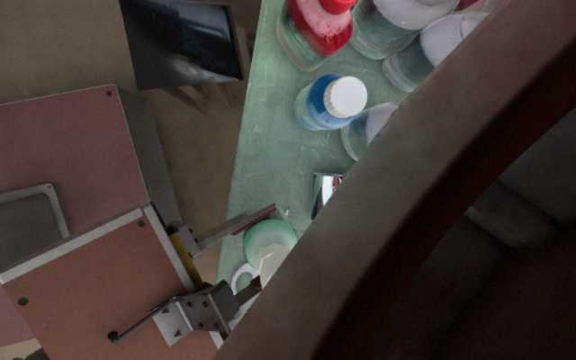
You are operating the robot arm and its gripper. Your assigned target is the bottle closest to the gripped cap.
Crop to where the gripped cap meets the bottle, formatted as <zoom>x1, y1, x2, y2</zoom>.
<zoom>240, 220, 350, 330</zoom>
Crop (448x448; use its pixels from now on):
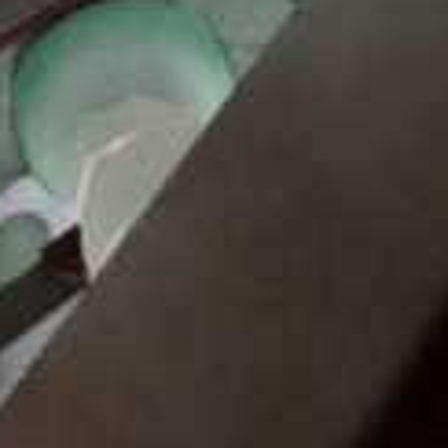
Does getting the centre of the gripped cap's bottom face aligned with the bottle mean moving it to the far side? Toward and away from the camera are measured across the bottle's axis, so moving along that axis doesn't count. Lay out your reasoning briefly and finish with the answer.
Leading end at x=181, y=219, bottle at x=149, y=200
Gap along the axis ≈ 17.0 mm
Pushed straight on, it lands at x=168, y=176
Its miss has a component of 17.5 px to the near side
Scale that way ≈ 5.62 px/mm
Offset = 17.5 / 5.62 = 3.1 mm
Final answer: yes
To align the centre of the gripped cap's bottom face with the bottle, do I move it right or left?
left
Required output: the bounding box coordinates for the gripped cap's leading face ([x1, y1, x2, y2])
[80, 121, 281, 317]
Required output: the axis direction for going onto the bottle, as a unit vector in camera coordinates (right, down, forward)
[-0.14, -0.13, 0.98]
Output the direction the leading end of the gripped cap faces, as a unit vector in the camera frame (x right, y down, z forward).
[-0.12, -0.06, 0.99]
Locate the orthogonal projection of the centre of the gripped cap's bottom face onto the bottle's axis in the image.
x=160, y=245
